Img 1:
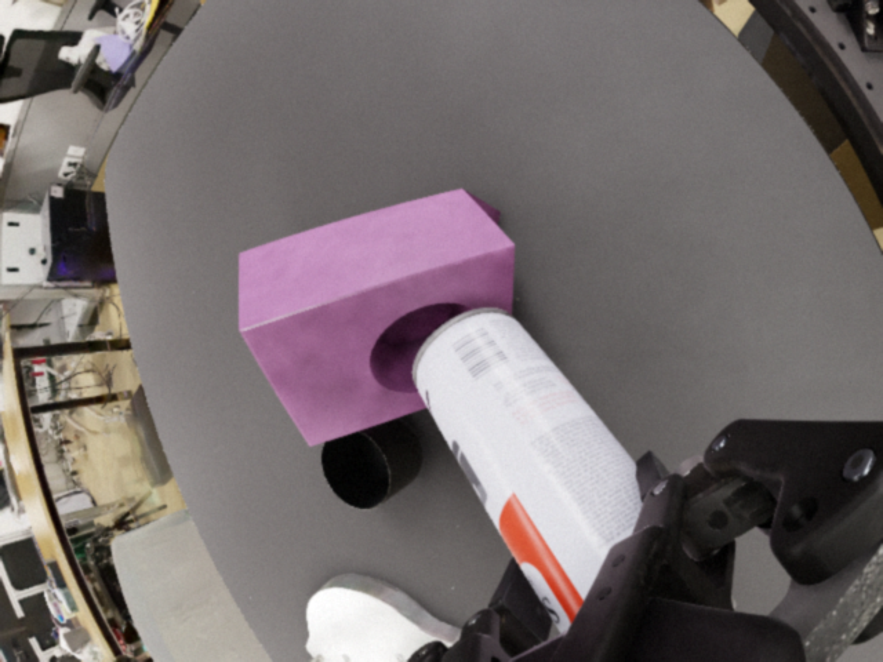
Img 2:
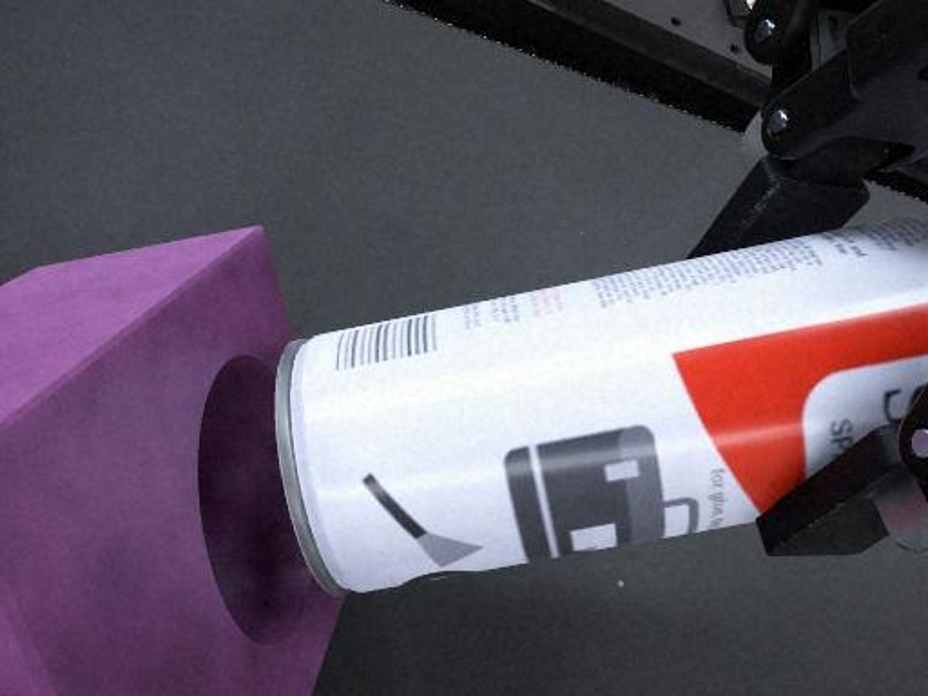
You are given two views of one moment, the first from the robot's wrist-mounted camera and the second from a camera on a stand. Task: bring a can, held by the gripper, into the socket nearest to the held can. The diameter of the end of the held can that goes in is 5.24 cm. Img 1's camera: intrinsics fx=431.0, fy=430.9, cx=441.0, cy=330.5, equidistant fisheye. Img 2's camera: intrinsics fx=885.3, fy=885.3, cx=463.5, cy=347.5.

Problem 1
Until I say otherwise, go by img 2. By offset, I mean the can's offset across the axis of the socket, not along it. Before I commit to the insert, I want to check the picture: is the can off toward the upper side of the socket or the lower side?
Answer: It's off toward the upper side in the picture.
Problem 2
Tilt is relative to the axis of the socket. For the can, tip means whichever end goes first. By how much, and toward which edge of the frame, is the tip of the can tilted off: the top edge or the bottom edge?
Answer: 3° toward the bottom edge
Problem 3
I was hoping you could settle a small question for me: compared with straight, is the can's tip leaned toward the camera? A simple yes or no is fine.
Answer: Yes
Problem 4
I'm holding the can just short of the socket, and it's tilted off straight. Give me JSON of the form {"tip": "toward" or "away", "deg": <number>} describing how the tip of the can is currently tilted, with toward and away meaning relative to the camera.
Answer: {"tip": "toward", "deg": 4}
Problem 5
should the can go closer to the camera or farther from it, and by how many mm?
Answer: closer to the camera, 14.3 mm
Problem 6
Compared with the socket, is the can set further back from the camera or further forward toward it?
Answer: Further back
